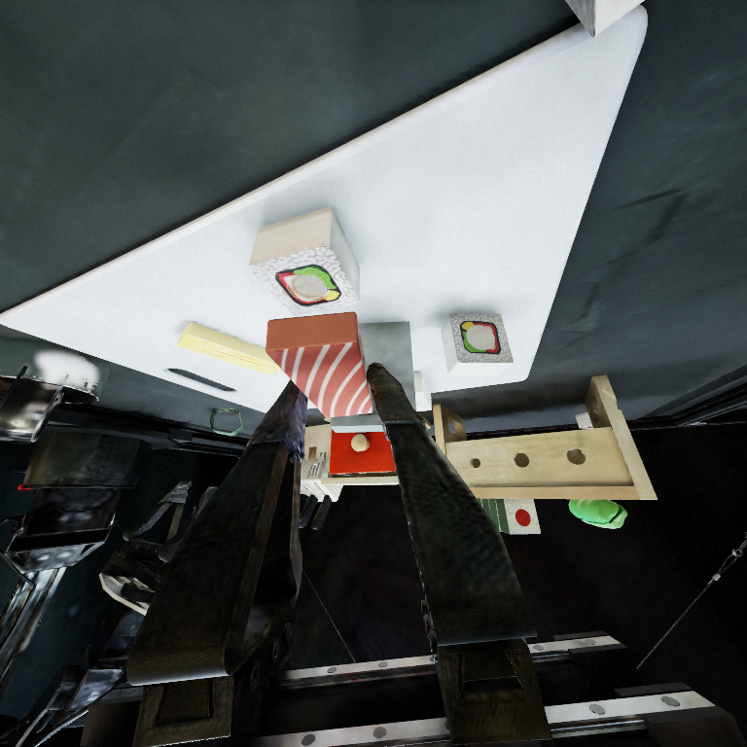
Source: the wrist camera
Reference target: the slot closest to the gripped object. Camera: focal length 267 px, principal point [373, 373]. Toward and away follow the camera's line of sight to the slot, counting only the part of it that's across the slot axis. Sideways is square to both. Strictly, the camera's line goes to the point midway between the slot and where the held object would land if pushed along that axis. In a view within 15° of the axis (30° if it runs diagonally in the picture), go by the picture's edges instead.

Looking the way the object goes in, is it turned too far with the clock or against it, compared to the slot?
Against it
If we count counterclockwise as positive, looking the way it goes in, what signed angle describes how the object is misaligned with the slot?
5°
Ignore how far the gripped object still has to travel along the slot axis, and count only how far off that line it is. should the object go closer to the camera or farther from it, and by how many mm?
farther from the camera, 4.1 mm
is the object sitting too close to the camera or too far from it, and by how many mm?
too close to the camera, 4.1 mm
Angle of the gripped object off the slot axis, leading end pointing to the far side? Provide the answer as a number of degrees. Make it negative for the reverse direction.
1
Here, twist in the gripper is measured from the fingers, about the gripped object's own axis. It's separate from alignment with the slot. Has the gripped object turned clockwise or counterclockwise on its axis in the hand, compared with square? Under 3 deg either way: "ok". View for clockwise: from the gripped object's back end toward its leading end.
ok
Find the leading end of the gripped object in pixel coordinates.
[349, 406]
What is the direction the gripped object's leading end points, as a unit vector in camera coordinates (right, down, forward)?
[0.05, 0.39, 0.92]
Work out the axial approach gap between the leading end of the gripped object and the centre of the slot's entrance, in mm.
23.9
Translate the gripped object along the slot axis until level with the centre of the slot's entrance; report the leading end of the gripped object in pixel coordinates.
[354, 416]
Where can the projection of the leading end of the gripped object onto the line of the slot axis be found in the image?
[363, 392]
